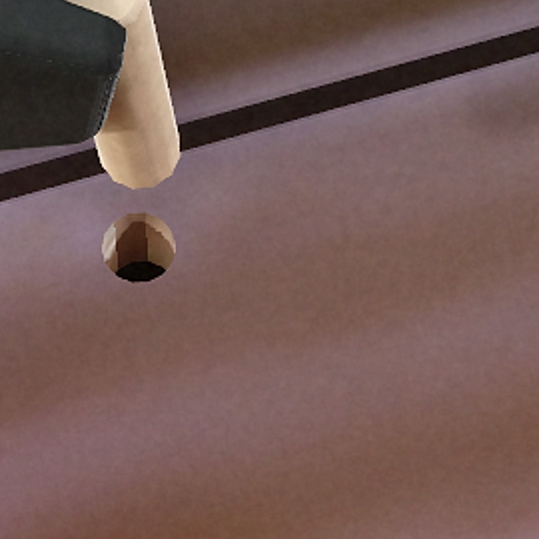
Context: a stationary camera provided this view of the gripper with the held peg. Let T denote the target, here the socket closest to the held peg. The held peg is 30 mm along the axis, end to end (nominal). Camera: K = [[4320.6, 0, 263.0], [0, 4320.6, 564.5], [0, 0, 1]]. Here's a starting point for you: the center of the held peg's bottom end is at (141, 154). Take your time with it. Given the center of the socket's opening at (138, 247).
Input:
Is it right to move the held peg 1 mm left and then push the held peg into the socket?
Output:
No. Tilt the held peg's top 4° right, pivoting on its bottom. Then make that move, and push it straight in.
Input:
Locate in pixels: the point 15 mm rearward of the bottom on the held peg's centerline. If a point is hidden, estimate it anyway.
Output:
(121, 76)
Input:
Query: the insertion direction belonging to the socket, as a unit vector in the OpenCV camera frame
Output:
[-0.01, 0.22, 0.97]
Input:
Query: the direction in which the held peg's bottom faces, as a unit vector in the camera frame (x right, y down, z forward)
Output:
[0.06, 0.25, 0.97]
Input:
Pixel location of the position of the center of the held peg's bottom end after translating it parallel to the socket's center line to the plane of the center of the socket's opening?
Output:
(146, 246)
